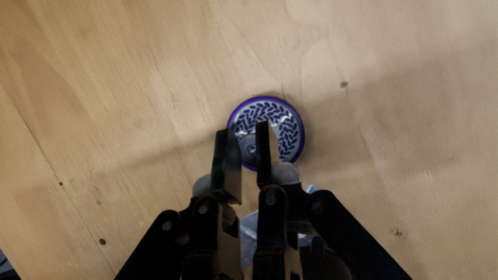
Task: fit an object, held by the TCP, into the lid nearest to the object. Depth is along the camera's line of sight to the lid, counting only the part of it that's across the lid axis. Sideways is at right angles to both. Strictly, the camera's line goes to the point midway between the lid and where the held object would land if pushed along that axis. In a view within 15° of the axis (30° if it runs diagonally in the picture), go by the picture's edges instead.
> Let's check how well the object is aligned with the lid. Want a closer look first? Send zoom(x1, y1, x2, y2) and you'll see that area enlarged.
zoom(210, 70, 380, 240)
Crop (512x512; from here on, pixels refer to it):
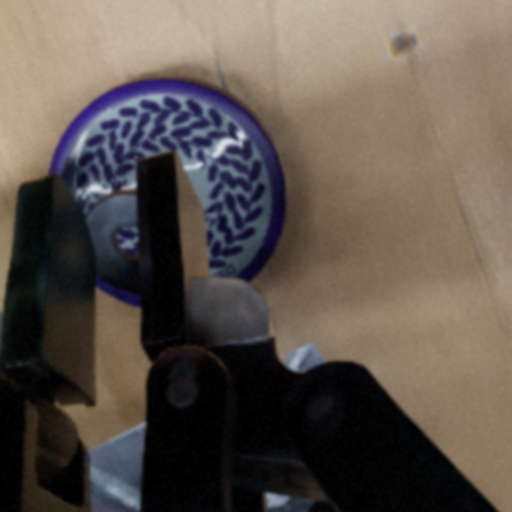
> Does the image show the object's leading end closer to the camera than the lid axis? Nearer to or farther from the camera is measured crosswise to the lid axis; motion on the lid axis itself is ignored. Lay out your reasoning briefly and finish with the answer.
Leading end at (134, 238), lid at (163, 200)
Gap along the axis ≈ 61.3 mm
Pushed straight in, it lands at (172, 169)
Its miss has a component of 32.3 px closer to the camera
Scale that way ≈ 3.56 px/mm
Offset = 32.3 / 3.56 = 9.1 mm
So: yes
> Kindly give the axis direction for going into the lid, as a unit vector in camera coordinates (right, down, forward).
[0.19, -0.27, 0.94]
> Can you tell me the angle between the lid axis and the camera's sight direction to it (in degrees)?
17°
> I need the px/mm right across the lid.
3.7
